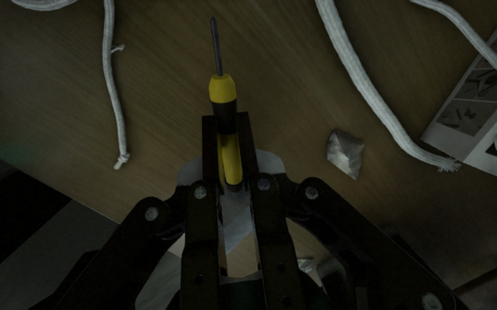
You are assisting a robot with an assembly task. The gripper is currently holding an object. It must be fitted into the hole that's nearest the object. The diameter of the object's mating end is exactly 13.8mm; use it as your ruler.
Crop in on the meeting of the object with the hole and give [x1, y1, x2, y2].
[170, 100, 280, 210]
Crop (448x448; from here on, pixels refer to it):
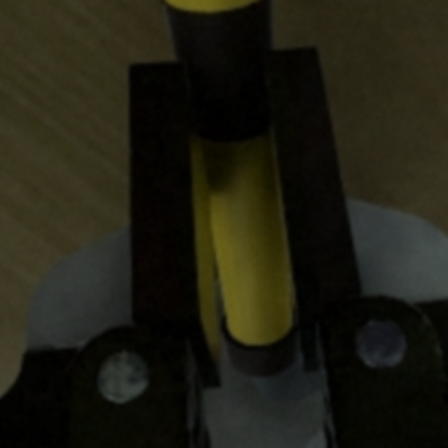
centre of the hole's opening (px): (290, 364)
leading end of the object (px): (265, 357)
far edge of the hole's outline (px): (280, 331)
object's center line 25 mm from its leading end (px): (251, 251)
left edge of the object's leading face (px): (232, 364)
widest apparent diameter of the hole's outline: 82 px
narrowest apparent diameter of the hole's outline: 71 px
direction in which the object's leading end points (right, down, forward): [0.05, 0.78, 0.63]
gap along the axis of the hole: 0.7 cm
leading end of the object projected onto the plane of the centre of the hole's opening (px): (271, 376)
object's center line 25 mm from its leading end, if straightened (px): (240, 277)
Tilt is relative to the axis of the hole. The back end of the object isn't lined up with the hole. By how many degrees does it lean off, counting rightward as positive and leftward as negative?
+6°
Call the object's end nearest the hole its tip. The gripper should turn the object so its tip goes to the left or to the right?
So the tip goes to the right.
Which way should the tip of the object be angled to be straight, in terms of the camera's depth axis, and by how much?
Away from the camera, 11°
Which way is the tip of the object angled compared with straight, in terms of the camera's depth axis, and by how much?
Toward the camera, 11°
